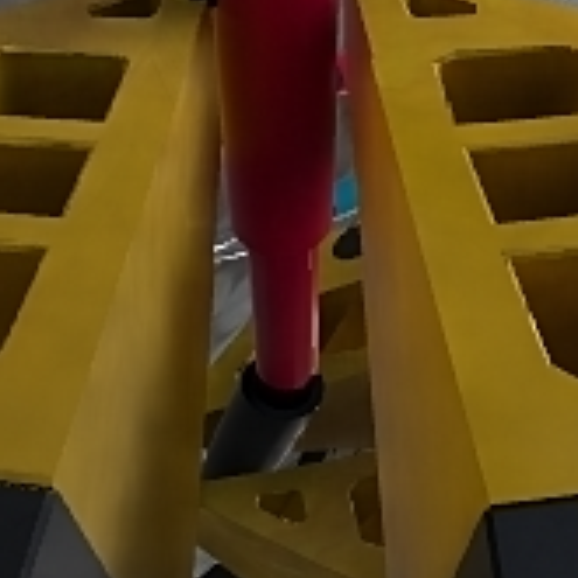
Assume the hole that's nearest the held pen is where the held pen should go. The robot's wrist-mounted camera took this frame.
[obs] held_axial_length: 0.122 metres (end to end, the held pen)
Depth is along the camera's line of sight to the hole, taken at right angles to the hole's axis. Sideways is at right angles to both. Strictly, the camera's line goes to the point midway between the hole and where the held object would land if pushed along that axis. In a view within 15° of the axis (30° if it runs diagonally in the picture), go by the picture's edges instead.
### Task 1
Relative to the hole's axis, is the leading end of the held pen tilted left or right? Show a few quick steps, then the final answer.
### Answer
Leading end at [286, 365]
50 mm back along its center line: [277, 128]
If it were straight, that would be at [400, 132]
The difference has a component of 111.6 px left
At about 10.62 px/mm, that's 111.6 / 10.62 = 10.5 mm
Its rear end leans asin(10.5 / 50) = 12° that way, so its leading end points right
Answer: Right

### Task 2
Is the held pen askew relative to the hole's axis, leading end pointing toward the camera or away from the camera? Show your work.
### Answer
Leading end at [286, 365]
50 mm back along its center line: [277, 128]
If it were straight, that would be at [400, 132]
The difference has a component of 35.4 px toward the camera
At about 7.76 px/mm, that's 35.4 / 7.76 = 4.6 mm
Its rear end leans asin(4.6 / 50) = 5° that way, so its leading end points away from the camera
Answer: Away

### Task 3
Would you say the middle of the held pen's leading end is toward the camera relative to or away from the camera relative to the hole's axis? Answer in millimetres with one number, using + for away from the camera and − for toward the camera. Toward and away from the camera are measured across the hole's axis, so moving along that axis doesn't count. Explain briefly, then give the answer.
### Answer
Leading end at [286, 365], hole at [282, 385]
Gap along the axis ≈ 1.9 mm
Pushed straight in, it lands at [283, 371]
Its miss has a component of 13.1 px away from the camera
Scale that way ≈ 6.52 px/mm
Offset = 13.1 / 6.52 = 2.0 mm
Answer: 2.0
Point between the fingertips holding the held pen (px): [279, 1]
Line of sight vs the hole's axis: 29°
